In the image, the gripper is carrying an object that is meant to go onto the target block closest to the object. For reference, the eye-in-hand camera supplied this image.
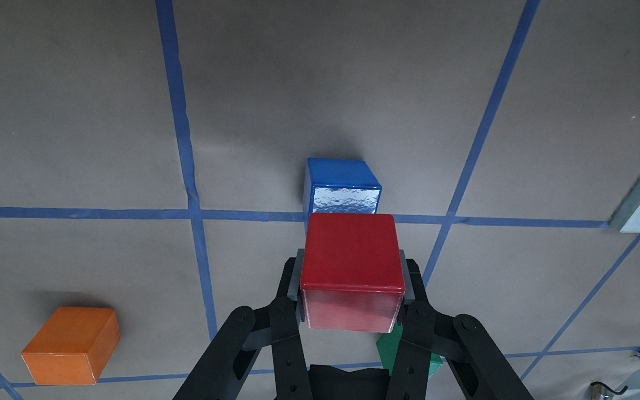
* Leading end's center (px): (349, 237)
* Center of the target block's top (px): (343, 216)
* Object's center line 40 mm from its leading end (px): (350, 295)
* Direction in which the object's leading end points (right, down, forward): [0.07, -0.68, 0.73]
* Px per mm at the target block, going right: 1.4
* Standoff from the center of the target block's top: 22.3 mm
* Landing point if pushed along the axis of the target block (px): (343, 218)

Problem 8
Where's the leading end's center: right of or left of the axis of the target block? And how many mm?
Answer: Left, 0.5 mm

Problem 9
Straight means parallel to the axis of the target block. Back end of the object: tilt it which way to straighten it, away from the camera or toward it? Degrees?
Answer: Toward the camera, 10°

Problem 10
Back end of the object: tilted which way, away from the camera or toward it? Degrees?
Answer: Away from the camera, 10°

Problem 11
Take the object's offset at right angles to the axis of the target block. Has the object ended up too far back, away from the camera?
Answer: Yes

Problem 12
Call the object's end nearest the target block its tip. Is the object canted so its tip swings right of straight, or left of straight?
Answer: Right

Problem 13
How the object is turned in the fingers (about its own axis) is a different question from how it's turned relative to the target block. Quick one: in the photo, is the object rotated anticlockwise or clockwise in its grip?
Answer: It's rotated clockwise in its grip.

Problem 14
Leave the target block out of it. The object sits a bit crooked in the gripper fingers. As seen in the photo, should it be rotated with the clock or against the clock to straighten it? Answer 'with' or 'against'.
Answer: against

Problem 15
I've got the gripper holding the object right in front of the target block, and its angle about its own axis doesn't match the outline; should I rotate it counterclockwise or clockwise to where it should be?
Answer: Rotate it 9° clockwise.

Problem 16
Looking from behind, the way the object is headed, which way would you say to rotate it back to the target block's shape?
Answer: Clockwise.
